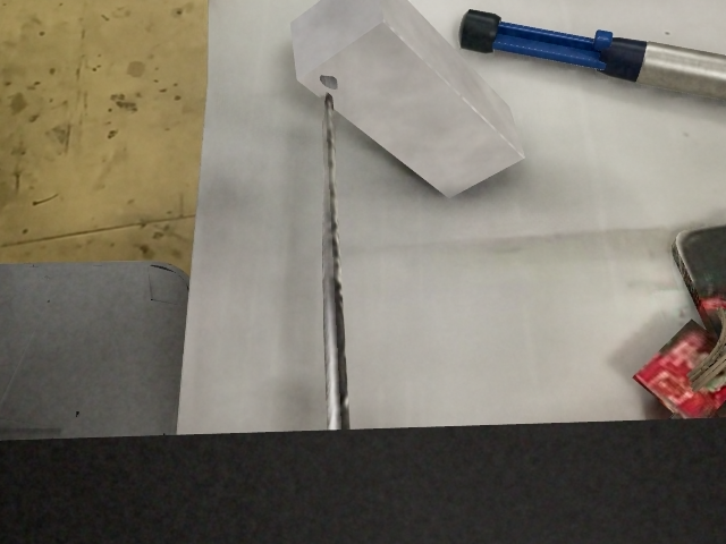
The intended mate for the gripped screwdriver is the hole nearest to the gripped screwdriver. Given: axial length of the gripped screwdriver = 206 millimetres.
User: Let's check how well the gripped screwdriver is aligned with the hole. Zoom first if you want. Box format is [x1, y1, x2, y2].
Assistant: [210, 30, 360, 180]
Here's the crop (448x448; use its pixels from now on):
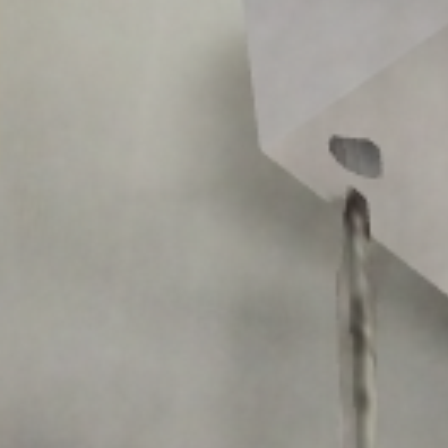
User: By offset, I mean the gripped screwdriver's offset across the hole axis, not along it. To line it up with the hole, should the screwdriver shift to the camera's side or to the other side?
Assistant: the other side
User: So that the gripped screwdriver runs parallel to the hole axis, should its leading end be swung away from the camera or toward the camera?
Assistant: Toward
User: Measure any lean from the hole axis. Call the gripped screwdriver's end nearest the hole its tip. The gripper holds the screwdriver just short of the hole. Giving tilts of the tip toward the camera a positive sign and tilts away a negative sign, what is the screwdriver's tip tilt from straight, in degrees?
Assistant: -2°
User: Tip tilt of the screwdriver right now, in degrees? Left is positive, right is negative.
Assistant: -5°
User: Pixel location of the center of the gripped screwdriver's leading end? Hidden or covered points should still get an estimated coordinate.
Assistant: [355, 193]
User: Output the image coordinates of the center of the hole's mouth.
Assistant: [358, 155]
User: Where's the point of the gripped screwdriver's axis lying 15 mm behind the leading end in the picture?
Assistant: [357, 304]
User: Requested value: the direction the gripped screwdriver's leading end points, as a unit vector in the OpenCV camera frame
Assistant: [-0.04, -0.84, 0.54]
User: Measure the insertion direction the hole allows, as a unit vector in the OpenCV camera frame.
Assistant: [-0.13, -0.85, 0.51]
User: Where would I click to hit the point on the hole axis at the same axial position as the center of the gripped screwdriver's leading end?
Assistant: [368, 222]
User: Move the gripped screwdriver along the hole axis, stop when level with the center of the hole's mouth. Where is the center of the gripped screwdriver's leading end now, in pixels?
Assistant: [345, 125]
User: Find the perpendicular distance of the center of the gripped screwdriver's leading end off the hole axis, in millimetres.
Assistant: 4.5
